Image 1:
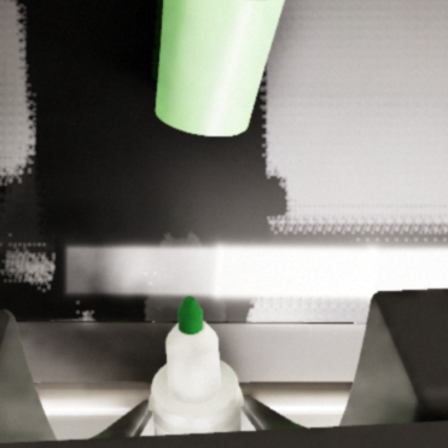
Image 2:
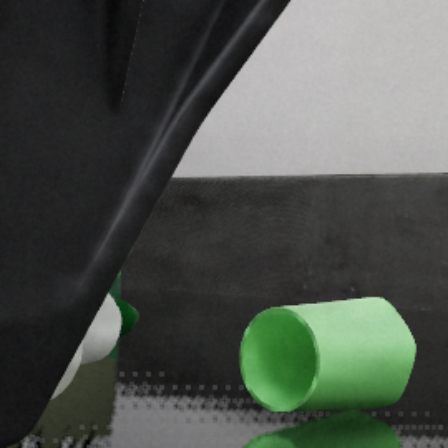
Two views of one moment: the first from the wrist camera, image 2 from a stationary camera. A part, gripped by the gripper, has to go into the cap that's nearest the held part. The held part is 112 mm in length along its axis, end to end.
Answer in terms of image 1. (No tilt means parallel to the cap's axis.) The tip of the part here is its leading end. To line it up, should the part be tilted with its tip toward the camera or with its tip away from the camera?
Tilt it 5° with its tip away from the camera.
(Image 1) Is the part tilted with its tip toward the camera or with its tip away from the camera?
It's tilted 5° with its tip toward the camera.
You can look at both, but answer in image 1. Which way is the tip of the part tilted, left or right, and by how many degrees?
Left, 12 degrees
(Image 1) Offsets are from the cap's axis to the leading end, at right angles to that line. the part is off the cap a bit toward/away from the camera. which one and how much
toward, 7 mm
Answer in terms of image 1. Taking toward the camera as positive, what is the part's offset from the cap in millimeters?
7 mm
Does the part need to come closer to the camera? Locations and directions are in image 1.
No.
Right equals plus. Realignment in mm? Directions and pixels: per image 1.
-3 mm
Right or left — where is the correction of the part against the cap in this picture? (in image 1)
Left
